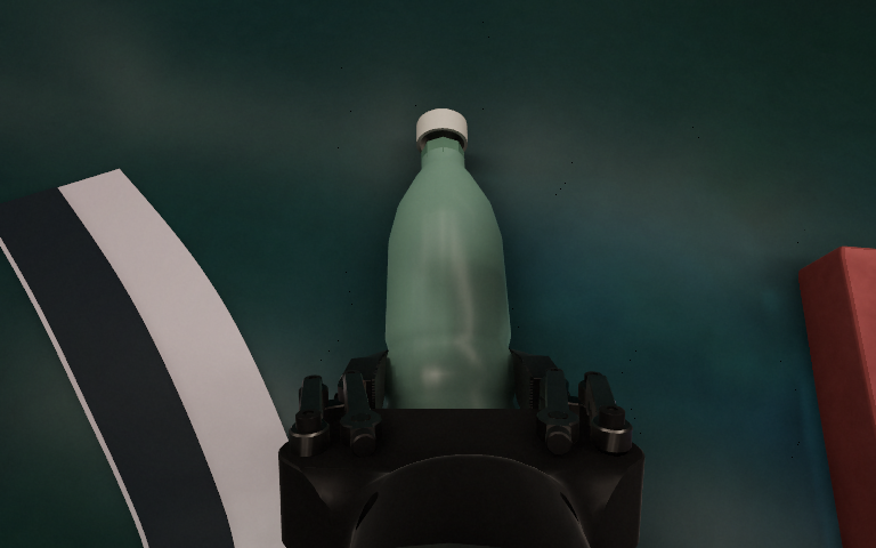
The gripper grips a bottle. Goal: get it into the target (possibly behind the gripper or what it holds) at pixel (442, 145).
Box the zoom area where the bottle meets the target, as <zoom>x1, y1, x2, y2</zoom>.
<zoom>330, 80, 560, 310</zoom>
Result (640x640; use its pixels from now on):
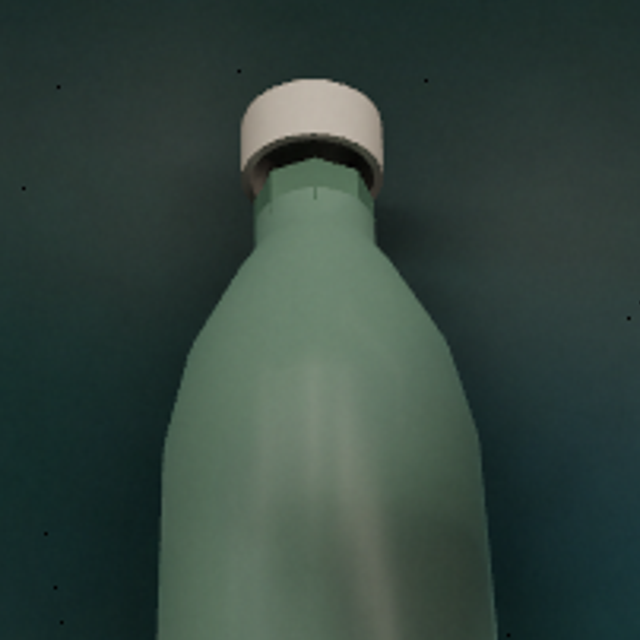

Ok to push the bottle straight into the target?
No. Tilt the bottle's back end 4.6 degrees further from the camera, pivoting on its leading end. Then guide it straight in.
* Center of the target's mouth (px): (312, 180)
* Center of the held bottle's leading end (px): (313, 199)
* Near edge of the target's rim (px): (311, 139)
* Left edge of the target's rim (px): (250, 181)
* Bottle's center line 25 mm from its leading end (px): (316, 294)
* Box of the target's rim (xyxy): [251, 140, 373, 217]
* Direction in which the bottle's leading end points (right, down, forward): [-0.02, -0.89, 0.46]
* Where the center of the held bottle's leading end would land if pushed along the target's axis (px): (313, 182)
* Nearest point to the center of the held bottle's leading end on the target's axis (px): (312, 198)
